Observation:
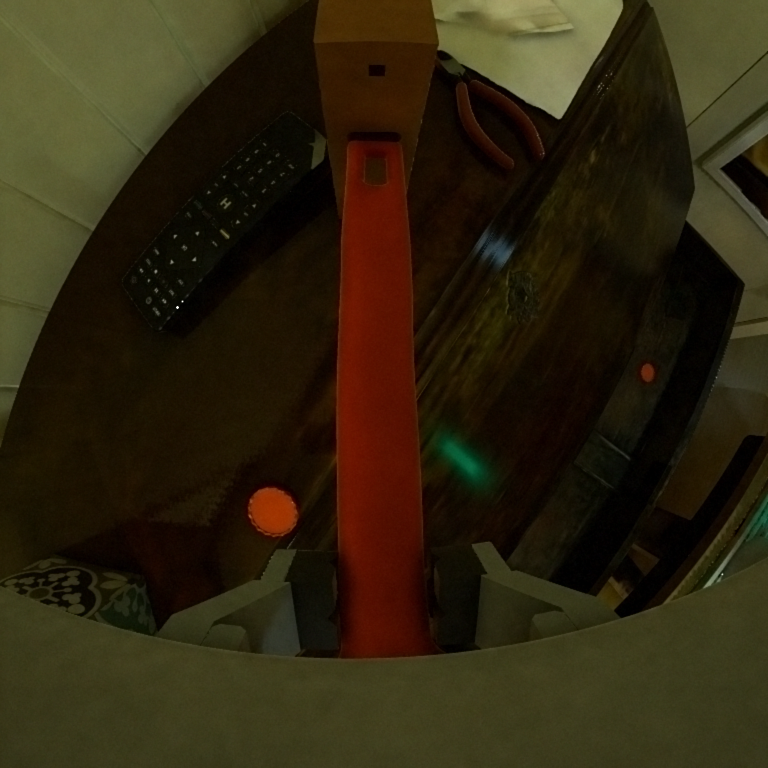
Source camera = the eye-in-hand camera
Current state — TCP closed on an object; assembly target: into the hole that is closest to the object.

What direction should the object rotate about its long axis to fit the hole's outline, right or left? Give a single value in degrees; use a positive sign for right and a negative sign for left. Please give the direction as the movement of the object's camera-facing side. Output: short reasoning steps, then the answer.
Across its leading end, its midline runs from (348, 144) to (401, 146)
Matched to the hole, that would run from (348, 145) to (401, 145)
So it's rolled about 2° right
Answer: -2
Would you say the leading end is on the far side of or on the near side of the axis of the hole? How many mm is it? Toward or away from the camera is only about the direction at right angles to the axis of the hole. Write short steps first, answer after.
Leading end at (374, 144), hole at (374, 137)
Gap along the axis ≈ 7.7 mm
Pushed straight in, it lands at (374, 131)
Its miss has a component of 5.9 px to the near side
Scale that way ≈ 1.34 px/mm
Offset = 5.9 / 1.34 = 4.4 mm
Answer: 4.4 mm to the near side
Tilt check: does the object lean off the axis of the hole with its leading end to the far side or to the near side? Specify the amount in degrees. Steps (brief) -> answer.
If it were straight, the object would be seen about 54° from end-on
It's seen about 32° from end-on
Its tail end leans 54 - 32 = 22° to the near side, so its leading end points to the far side
Answer: 22° to the far side
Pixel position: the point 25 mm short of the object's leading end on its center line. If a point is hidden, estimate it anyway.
(375, 178)
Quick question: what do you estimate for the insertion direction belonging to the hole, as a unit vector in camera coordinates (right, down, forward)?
[-0.02, -1.00, 0.02]
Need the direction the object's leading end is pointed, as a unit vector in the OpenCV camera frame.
[-0.03, -0.92, 0.40]
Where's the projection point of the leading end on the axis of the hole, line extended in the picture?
(374, 150)
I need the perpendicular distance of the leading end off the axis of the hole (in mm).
4.4
